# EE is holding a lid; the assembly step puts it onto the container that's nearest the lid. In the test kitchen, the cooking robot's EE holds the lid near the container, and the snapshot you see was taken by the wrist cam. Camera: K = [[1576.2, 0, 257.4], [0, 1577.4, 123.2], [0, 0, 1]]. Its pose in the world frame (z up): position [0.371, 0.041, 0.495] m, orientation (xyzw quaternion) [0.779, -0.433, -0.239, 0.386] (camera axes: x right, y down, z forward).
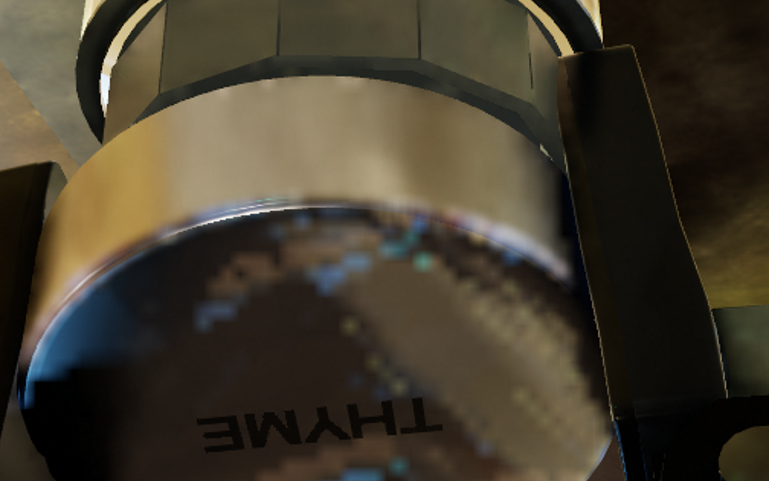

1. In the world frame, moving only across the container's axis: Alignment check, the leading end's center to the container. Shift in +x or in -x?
+x
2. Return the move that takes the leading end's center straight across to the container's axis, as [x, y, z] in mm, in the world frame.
[3.5, 0.3, 0.0]
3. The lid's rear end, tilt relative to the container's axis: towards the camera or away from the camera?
towards
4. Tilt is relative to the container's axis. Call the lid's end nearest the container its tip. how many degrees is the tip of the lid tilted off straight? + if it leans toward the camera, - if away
-13°
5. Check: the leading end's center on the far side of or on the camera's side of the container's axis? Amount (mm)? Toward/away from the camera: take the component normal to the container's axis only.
3.2 mm to the far side
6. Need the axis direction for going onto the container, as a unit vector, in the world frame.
[0.00, 0.00, -1.00]
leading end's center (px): (315, 291)
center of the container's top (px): (338, 202)
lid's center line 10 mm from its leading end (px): (318, 392)
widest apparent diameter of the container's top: 478 px
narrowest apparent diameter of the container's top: 263 px
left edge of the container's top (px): (99, 198)
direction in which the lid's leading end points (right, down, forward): [0.01, -0.65, 0.76]
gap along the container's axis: 6.2 mm
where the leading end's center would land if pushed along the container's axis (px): (317, 223)
